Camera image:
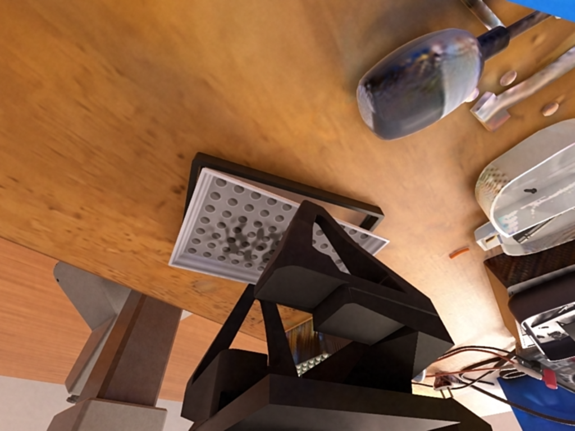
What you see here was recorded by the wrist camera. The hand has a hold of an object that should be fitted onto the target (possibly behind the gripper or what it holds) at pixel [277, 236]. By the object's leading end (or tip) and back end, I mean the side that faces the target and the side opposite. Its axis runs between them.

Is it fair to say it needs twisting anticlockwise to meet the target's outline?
Yes
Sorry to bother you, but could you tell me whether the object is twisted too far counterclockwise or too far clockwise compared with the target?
Clockwise
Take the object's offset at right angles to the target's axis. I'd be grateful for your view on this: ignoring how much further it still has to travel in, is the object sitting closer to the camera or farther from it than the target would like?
closer
